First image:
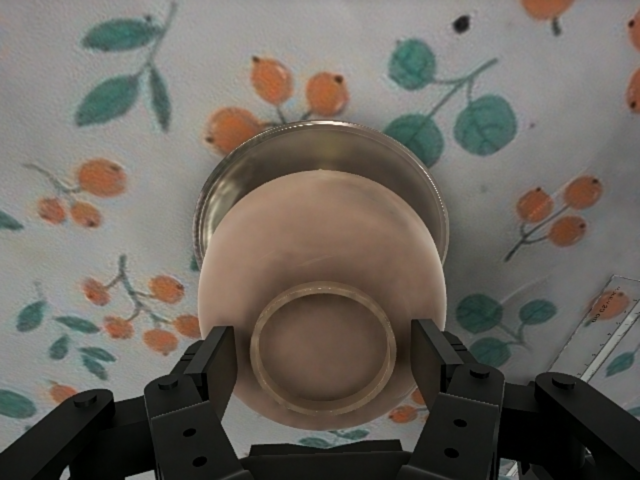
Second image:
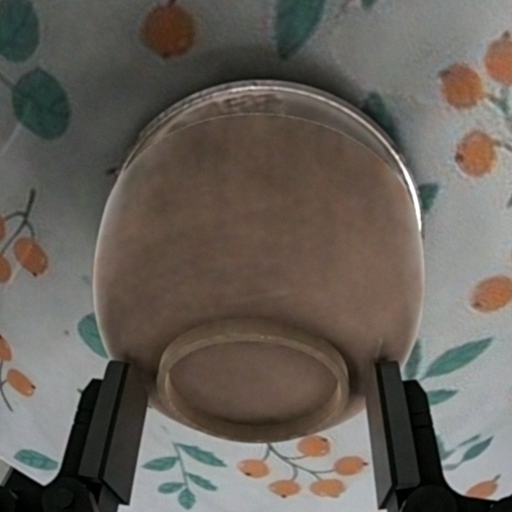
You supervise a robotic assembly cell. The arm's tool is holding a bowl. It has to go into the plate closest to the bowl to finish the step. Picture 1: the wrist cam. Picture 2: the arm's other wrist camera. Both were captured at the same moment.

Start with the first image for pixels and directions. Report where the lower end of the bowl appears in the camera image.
(321, 289)
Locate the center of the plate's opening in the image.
(321, 249)
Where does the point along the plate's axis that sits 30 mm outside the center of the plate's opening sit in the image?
(321, 280)
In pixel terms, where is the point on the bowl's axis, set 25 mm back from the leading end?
(322, 312)
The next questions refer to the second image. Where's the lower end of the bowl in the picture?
(259, 265)
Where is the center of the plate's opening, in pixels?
(262, 248)
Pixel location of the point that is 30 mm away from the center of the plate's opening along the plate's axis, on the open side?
(259, 281)
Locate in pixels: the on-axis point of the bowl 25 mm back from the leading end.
(256, 313)
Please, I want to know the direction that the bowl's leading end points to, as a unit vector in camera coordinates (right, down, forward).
[0.00, -0.44, 0.90]
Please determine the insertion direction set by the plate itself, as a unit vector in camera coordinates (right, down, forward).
[0.00, -0.23, 0.97]
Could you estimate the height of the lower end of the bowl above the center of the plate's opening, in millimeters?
29.1
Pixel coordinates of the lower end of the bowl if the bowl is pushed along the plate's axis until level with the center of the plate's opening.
(262, 235)
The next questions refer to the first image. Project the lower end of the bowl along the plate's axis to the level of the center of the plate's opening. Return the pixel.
(321, 259)
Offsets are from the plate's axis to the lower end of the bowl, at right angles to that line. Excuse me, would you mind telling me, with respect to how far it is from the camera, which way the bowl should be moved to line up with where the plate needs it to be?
Nearer the camera
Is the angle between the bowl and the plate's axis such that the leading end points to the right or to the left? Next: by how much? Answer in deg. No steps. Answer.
0.0 degrees
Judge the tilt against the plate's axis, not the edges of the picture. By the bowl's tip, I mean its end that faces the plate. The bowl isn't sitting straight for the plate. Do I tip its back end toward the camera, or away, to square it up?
Away
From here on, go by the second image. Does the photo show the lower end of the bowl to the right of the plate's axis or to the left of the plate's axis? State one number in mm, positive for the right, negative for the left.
-0.5
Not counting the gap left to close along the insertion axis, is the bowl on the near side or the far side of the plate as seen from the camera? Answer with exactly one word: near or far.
near
